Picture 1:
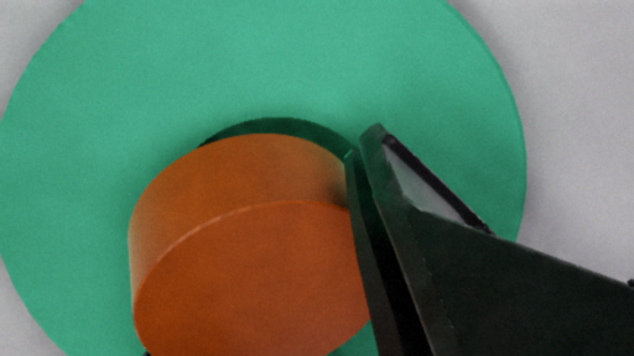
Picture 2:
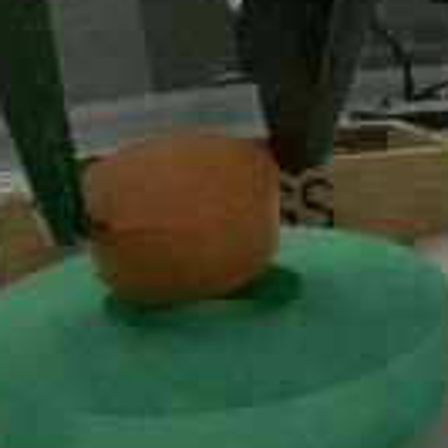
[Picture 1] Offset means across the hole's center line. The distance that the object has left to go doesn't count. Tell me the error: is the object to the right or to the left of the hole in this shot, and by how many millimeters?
To the left, 4 millimeters
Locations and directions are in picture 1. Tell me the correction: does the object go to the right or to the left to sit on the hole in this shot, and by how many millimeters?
To the right, 4 millimeters
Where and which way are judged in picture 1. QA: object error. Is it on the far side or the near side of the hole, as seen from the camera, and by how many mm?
Near side, 4 mm
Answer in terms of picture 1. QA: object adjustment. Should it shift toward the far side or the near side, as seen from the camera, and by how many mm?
Far side, 4 mm
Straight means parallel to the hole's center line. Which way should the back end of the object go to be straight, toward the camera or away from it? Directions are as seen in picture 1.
Toward the camera, by 16°.
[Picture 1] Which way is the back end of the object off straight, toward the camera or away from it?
Away from the camera, by 16°.
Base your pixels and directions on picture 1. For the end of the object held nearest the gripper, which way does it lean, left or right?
right
